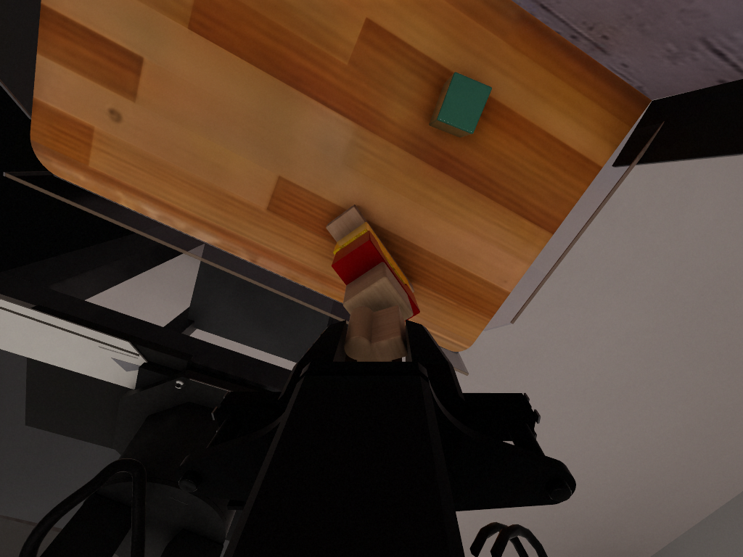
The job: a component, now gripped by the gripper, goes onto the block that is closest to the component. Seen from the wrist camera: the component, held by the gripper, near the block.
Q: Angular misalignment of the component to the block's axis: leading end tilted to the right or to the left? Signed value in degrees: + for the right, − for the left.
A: +3

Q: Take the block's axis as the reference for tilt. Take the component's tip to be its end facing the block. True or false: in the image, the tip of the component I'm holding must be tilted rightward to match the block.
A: False

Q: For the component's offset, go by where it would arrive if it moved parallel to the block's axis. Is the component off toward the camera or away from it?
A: away
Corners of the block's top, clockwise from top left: (341, 305), (385, 276), (414, 316), (371, 342)
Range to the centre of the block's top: 16.3 cm
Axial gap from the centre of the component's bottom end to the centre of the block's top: 14.7 mm
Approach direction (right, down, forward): [-0.01, -0.36, 0.93]
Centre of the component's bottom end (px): (377, 328)
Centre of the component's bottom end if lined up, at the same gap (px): (379, 324)
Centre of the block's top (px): (378, 310)
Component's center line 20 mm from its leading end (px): (375, 354)

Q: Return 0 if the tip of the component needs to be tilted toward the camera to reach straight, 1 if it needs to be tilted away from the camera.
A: 1

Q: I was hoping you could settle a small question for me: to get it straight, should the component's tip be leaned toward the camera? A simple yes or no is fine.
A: No
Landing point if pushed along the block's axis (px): (376, 314)
